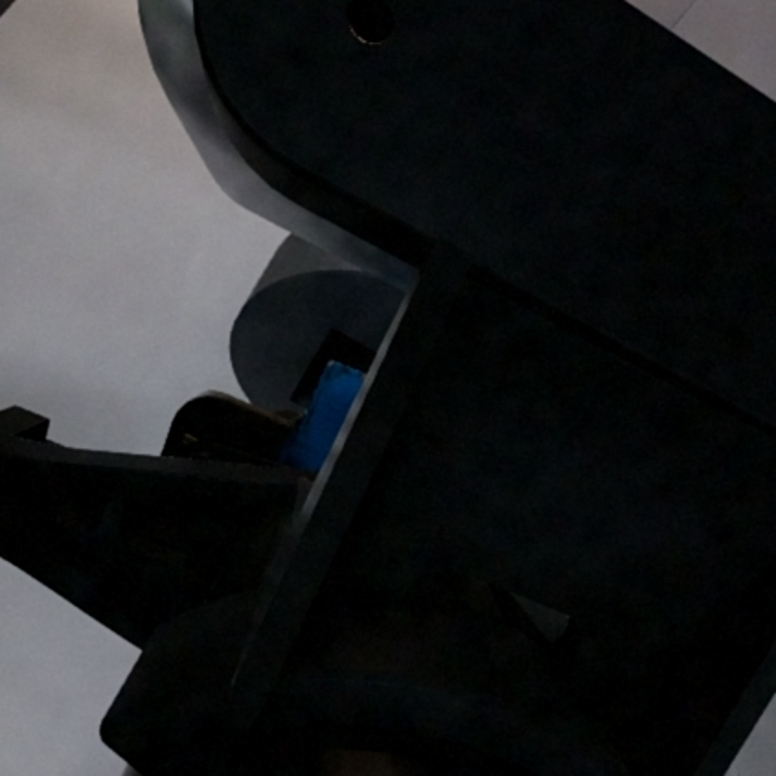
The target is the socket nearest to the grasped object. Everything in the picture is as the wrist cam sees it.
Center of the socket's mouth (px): [364, 397]
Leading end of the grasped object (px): [371, 417]
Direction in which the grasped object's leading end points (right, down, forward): [0.28, -0.83, 0.48]
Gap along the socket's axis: 9.7 mm
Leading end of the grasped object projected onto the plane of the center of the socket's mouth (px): [376, 399]
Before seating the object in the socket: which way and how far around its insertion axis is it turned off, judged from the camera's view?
counterclockwise 6°
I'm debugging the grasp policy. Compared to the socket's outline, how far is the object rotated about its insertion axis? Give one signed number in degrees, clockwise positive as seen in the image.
-6°
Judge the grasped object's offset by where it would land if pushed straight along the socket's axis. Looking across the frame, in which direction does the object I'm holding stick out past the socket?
To the right.
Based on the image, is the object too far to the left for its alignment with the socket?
No
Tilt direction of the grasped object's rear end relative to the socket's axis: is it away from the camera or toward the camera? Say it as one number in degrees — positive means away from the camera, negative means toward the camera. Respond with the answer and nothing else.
+4
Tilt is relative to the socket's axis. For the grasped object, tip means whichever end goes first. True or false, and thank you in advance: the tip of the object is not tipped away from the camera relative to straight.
True
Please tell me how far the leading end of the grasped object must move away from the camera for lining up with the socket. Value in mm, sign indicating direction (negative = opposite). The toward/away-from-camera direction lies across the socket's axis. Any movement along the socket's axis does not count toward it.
+0.9
